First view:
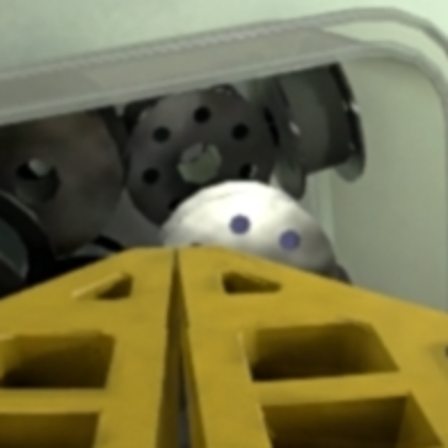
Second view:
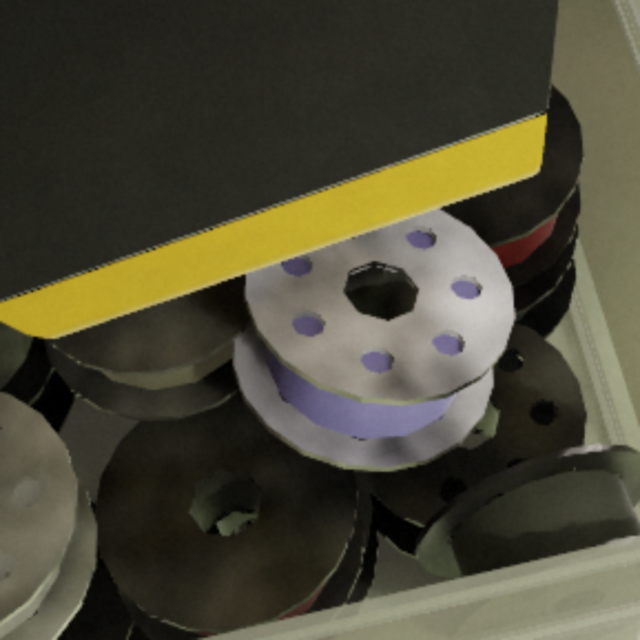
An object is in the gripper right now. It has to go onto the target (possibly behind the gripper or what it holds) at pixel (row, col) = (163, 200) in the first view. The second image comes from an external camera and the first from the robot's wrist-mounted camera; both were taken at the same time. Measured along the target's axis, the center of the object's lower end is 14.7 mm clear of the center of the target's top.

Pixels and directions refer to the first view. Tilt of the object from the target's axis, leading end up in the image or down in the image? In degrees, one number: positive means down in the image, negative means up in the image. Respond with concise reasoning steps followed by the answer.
Leading end at (239, 265)
10 mm back along its center line: (248, 285)
If it were straight, that would be at (264, 303)
The difference has a component of 18.1 px up in the image
At about 7.72 px/mm, that's 18.1 / 7.72 = 2.3 mm
Its tail end leans asin(2.3 / 10) = 13° that way, so its leading end points down in the image
Answer: +13

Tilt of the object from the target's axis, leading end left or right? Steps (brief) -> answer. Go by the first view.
Leading end at (239, 265)
10 mm back along its center line: (248, 285)
If it were straight, that would be at (264, 303)
The difference has a component of 15.1 px left
At about 8.66 px/mm, that's 15.1 / 8.66 = 1.7 mm
Its tail end leans asin(1.7 / 10) = 10° that way, so its leading end points right
Answer: Right

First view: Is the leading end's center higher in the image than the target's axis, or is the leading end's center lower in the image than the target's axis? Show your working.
Leading end at (239, 265), target at (200, 163)
Gap along the axis ≈ 14.7 mm
Pushed straight on, it lands at (209, 217)
Its miss has a component of 55.1 px down in the image
Scale that way ≈ 6.83 px/mm
Offset = 55.1 / 6.83 = 8.1 mm
Answer: Lower
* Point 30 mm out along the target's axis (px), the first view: (269, 262)
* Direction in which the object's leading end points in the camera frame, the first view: [-0.07, 0.00, 1.00]
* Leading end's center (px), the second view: (363, 362)
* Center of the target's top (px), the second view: (466, 417)
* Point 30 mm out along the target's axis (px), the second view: (457, 237)
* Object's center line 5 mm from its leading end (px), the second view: (373, 322)
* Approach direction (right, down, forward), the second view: [0.03, 0.58, 0.82]
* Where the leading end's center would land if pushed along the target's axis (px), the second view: (374, 441)
